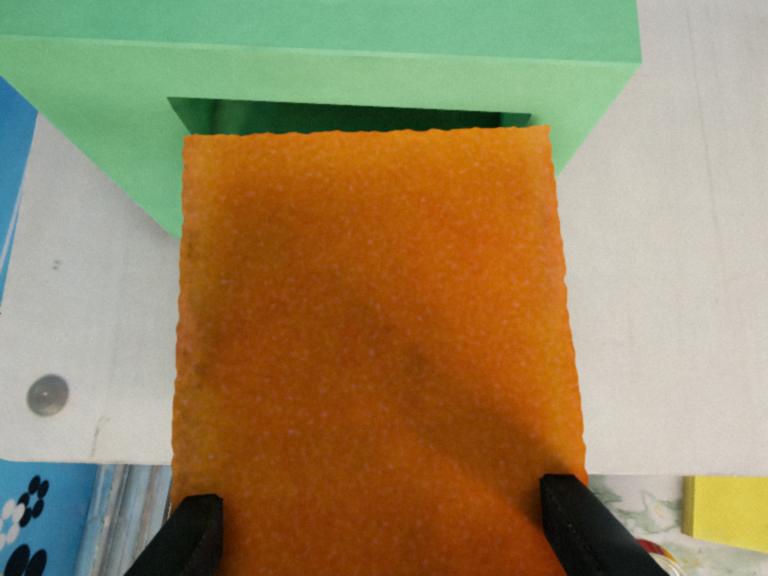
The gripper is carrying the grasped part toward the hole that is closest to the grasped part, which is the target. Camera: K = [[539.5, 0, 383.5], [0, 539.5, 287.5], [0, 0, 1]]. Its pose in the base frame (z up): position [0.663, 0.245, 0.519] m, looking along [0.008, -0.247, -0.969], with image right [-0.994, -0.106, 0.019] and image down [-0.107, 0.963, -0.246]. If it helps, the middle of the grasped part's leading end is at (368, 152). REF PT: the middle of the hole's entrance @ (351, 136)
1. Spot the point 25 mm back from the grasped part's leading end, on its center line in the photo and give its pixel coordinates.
(372, 273)
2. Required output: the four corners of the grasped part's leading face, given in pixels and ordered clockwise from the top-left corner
(182, 133), (549, 122), (519, 167), (216, 176)
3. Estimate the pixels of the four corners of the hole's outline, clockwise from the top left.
(165, 96), (532, 112), (504, 168), (203, 155)
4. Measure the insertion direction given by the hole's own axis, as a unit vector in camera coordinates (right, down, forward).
[0.04, -0.97, 0.25]
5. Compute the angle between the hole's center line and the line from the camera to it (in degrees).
60.3
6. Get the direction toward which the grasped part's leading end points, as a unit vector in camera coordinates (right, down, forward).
[-0.04, -0.99, 0.16]
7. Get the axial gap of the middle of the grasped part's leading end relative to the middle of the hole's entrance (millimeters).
4.4
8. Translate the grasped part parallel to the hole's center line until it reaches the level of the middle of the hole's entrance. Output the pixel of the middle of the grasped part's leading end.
(369, 132)
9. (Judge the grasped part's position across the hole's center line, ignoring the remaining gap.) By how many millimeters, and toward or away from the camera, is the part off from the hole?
2.1 mm toward the camera.
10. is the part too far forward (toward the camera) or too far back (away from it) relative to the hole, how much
too far forward, 2.1 mm
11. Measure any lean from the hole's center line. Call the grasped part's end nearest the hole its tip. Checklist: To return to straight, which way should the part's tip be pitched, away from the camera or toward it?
The tip should be pitched 4.7° away from the camera.
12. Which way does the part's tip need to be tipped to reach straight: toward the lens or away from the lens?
Away from the lens, by 4.7°.
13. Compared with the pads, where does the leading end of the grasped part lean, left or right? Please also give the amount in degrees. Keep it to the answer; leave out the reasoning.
0.2 degrees right
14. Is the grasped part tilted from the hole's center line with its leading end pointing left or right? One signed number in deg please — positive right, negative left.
-4.7
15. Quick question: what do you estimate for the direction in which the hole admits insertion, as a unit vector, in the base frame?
[0.07, -1.00, 0.00]
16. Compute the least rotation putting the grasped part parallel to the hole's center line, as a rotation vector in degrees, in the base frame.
[5, 0, -4]
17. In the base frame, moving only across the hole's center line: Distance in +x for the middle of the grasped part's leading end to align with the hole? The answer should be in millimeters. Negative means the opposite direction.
3.6
